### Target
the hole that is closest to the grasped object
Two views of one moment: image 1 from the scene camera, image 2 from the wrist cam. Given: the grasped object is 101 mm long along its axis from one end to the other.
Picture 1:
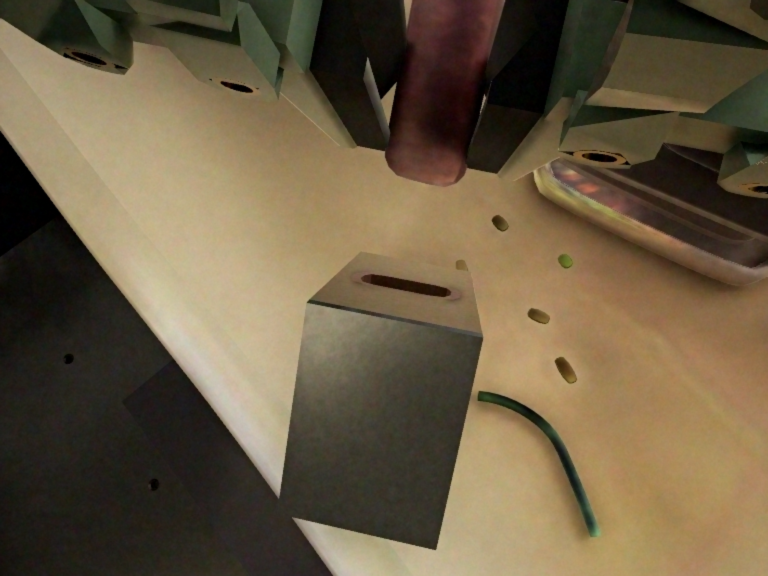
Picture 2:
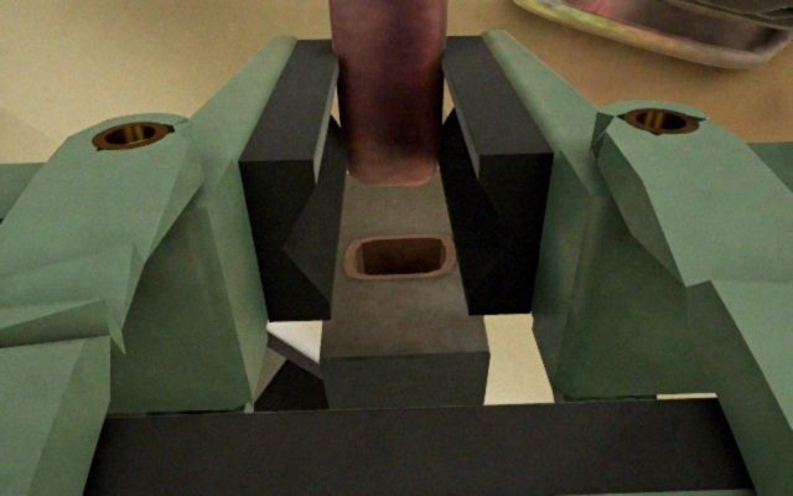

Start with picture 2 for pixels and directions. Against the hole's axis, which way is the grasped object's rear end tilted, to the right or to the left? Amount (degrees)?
0.7° right
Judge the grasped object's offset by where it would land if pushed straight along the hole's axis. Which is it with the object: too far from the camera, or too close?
Too close to the camera, 2.6 mm.
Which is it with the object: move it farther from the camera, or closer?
Move it farther from the camera, 2.6 mm.
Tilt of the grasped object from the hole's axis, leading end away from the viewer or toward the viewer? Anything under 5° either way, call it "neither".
neither
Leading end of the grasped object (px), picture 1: [423, 183]
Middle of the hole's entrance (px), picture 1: [406, 285]
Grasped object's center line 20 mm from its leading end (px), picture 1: [442, 88]
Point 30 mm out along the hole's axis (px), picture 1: [429, 156]
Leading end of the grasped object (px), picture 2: [395, 178]
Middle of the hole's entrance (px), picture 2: [400, 255]
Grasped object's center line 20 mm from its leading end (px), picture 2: [392, 85]
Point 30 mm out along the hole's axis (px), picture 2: [395, 145]
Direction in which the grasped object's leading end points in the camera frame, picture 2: [0.02, 0.72, 0.70]
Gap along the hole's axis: 24.0 mm
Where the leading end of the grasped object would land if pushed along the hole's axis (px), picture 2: [399, 263]
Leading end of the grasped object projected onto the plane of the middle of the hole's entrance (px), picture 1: [404, 287]
